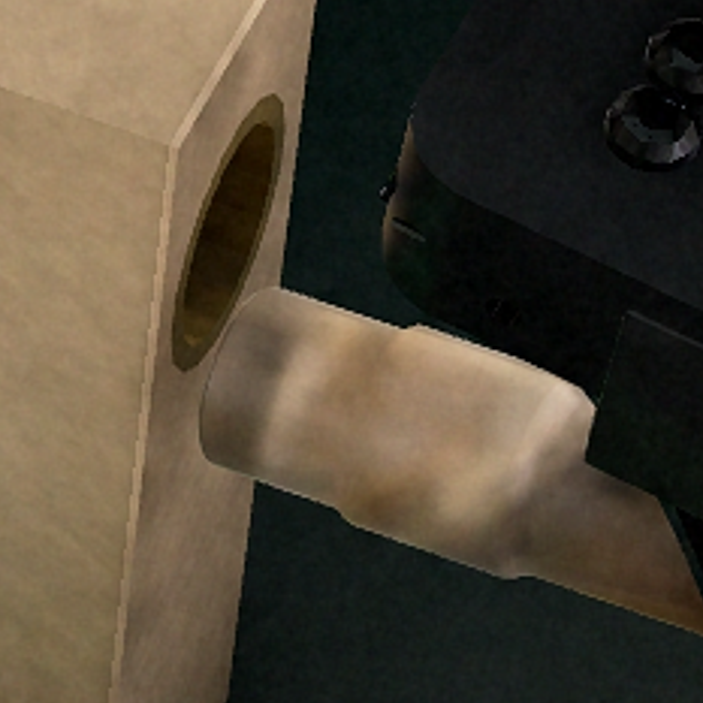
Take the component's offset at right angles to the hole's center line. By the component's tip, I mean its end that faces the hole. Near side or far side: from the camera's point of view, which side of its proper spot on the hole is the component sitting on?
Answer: Near side
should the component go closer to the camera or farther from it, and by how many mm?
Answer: farther from the camera, 9 mm
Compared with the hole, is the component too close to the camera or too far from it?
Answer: Too close
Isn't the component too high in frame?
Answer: No
